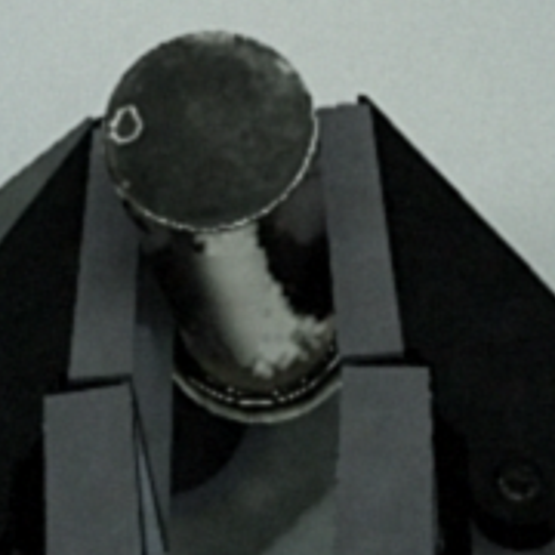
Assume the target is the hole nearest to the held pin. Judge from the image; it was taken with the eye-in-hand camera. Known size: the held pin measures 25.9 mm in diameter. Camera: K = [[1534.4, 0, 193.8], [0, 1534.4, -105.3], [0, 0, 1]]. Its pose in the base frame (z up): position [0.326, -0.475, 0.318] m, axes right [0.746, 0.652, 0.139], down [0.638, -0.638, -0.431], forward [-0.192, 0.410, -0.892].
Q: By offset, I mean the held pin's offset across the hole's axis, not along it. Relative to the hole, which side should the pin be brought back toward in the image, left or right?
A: Left

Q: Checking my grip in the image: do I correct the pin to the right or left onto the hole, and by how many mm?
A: Left, 16.6 mm

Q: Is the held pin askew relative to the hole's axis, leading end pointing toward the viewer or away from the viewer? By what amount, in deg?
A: Away, 4°

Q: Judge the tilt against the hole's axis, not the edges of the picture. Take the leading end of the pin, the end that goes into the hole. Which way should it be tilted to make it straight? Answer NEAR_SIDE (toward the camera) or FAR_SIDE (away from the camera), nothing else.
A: NEAR_SIDE

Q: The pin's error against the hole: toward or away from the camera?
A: Toward

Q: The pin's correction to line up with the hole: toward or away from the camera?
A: Away

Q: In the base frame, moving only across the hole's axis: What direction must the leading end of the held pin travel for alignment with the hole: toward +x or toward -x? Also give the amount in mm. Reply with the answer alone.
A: -x, 12.9 mm

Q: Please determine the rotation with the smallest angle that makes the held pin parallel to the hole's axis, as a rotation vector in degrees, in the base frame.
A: [-3, -3, -1]

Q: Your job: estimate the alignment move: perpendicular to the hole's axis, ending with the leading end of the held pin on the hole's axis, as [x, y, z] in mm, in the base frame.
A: [-12.9, -11.2, -4.6]

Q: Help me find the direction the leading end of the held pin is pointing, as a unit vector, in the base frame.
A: [0.24, 0.10, -0.97]
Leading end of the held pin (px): x=260, y=320
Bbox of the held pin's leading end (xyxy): [159, 221, 362, 425]
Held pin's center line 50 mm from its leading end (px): x=223, y=183
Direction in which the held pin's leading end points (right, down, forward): [0.11, 0.51, 0.85]
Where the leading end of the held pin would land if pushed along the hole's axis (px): x=279, y=399
